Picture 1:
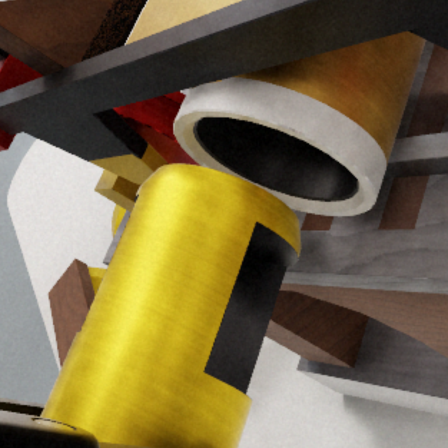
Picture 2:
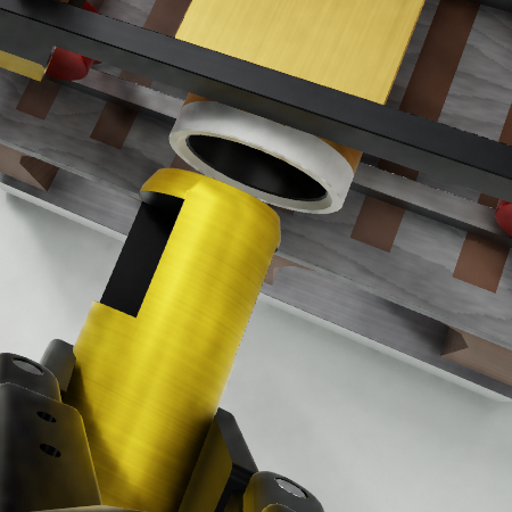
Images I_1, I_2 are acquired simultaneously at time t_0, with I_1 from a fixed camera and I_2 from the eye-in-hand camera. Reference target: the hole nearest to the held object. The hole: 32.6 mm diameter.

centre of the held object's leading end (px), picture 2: (217,195)
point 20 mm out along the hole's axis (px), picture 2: (218,253)
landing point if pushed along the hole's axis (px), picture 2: (232,160)

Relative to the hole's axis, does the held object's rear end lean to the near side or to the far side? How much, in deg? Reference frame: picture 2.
0°
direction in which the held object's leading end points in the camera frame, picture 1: [0.33, -0.81, 0.48]

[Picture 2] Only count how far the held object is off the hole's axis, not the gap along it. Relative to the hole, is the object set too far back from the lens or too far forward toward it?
Too far forward toward the lens, 3 mm.

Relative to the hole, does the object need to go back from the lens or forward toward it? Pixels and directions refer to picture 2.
Back from the lens, 3 mm.
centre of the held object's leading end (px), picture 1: (227,199)
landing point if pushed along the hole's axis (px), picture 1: (243,157)
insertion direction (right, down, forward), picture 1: [0.34, -0.82, 0.46]
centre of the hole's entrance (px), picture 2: (252,172)
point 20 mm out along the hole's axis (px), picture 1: (234,264)

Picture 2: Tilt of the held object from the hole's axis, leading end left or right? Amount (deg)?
1° left
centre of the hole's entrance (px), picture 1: (271,165)
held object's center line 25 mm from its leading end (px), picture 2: (174,302)
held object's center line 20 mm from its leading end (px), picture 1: (188,302)

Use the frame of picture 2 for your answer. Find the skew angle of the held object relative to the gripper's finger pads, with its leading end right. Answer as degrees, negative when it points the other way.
0

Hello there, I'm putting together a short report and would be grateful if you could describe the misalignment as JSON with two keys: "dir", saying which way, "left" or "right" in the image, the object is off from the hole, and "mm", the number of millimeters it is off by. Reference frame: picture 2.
{"dir": "left", "mm": 5}

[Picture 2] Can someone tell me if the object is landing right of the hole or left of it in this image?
It's landing left of it.
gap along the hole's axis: 9 mm
